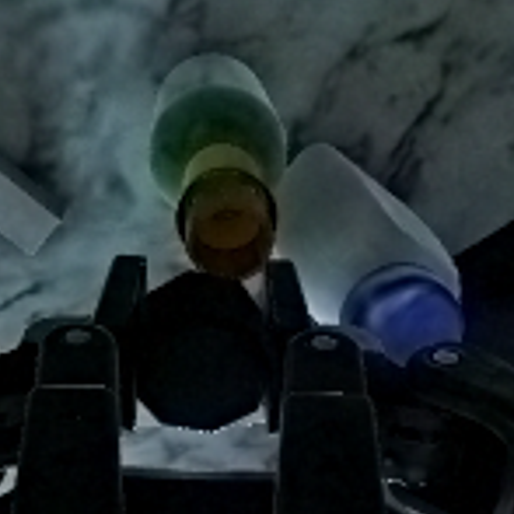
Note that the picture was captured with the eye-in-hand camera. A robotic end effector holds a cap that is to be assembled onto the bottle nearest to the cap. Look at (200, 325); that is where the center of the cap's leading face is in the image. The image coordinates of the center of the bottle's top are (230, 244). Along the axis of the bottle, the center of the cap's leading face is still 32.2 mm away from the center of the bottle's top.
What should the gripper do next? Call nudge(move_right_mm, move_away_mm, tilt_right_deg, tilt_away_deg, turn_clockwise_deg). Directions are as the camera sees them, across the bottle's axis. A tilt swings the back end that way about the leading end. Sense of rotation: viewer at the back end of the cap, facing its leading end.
nudge(8.1, -5.0, 1, -1, 0)

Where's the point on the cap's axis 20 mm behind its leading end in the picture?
(200, 375)

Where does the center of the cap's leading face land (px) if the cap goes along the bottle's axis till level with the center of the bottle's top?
(198, 266)

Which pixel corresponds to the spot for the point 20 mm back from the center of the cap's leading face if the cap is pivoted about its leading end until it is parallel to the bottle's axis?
(201, 373)
